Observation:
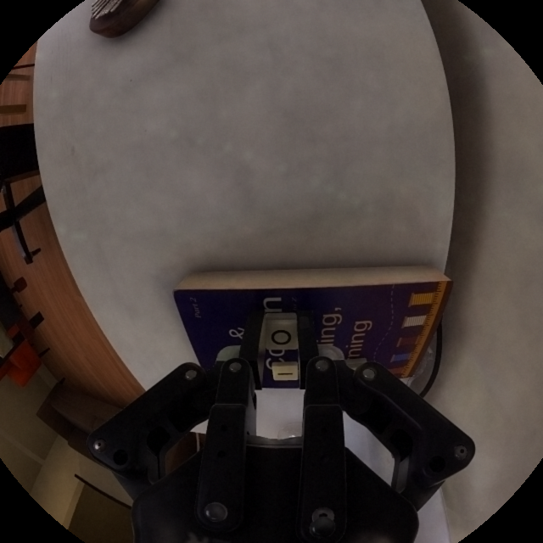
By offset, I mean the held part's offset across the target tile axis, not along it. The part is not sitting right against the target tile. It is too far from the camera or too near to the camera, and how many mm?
Too near to the camera, by 2 mm.
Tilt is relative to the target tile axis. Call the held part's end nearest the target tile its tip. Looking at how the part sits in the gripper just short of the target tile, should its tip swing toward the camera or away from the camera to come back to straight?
Its tip should swing 10° toward the camera.
